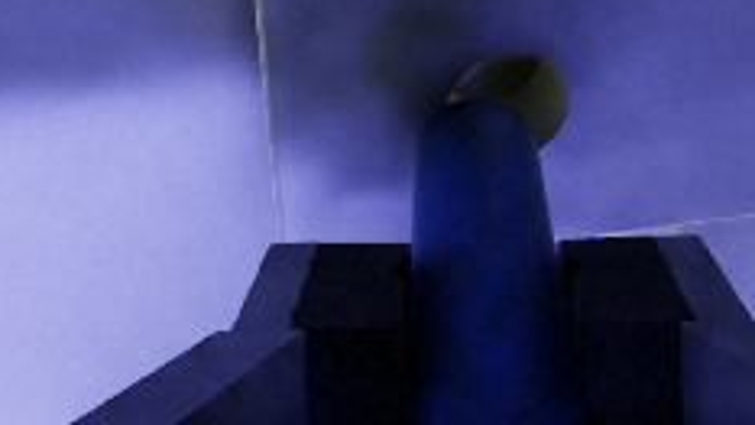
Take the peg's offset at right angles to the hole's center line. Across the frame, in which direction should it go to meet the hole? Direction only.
right

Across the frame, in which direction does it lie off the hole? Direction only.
left

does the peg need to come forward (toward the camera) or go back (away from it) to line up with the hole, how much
forward, 2.6 mm

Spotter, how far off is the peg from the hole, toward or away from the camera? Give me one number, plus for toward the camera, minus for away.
-2.6 mm

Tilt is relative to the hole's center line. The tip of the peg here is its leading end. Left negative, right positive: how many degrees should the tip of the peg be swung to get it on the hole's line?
-8°

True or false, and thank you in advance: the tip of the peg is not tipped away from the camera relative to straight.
False
